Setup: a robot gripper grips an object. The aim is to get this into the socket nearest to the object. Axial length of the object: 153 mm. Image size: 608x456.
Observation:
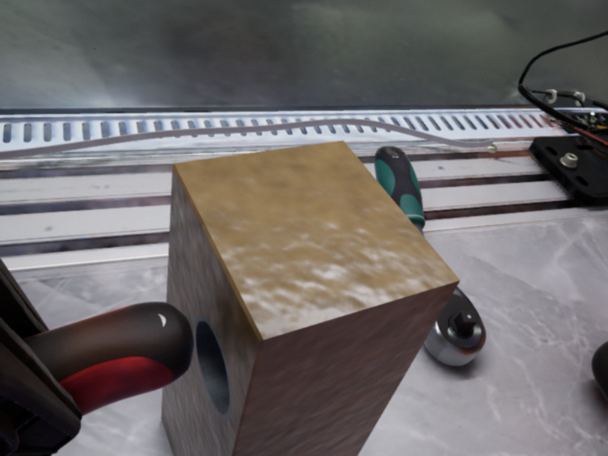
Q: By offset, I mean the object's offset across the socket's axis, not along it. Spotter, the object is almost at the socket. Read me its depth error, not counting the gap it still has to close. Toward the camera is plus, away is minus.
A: +4 mm

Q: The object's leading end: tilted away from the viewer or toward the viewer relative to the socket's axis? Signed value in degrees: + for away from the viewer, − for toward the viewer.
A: -5

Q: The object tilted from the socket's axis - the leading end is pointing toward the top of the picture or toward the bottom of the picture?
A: up

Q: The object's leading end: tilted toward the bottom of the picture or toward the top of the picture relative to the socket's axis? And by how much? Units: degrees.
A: up, 3°
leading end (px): [189, 331]
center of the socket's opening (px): [211, 366]
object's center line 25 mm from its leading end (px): [78, 369]
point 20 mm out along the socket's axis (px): [127, 393]
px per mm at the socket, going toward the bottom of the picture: 4.2
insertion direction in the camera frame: [0.87, -0.18, 0.45]
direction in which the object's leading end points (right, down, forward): [0.89, -0.26, 0.38]
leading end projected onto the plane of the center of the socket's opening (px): [205, 326]
